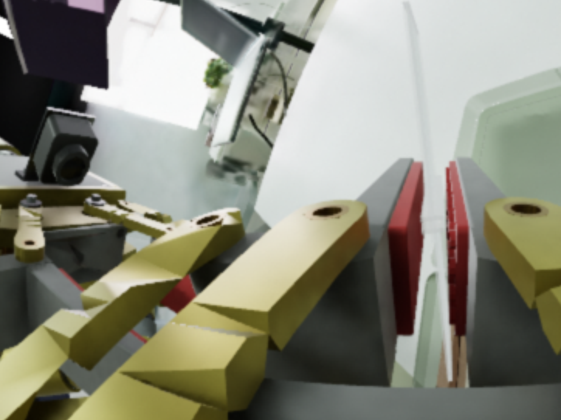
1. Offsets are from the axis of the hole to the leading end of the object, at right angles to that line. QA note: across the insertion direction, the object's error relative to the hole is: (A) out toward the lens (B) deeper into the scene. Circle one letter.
B

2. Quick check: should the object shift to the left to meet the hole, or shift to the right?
It should shift to the right.

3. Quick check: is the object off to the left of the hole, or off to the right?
It's off to the left.

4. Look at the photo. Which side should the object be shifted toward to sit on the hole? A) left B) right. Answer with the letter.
B

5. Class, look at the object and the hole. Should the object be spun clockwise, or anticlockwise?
clockwise

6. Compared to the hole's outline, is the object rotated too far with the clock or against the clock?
against

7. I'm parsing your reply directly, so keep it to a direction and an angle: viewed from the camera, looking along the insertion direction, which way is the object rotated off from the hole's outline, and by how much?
counterclockwise 5°
